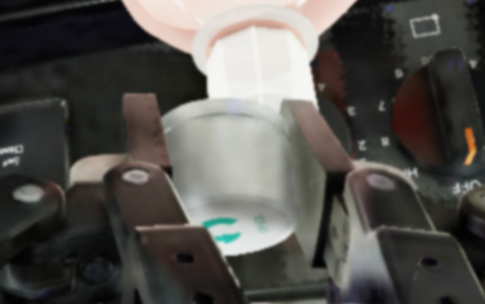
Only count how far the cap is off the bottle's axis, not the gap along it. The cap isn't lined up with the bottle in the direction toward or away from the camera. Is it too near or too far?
Too near

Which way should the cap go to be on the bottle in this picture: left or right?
right
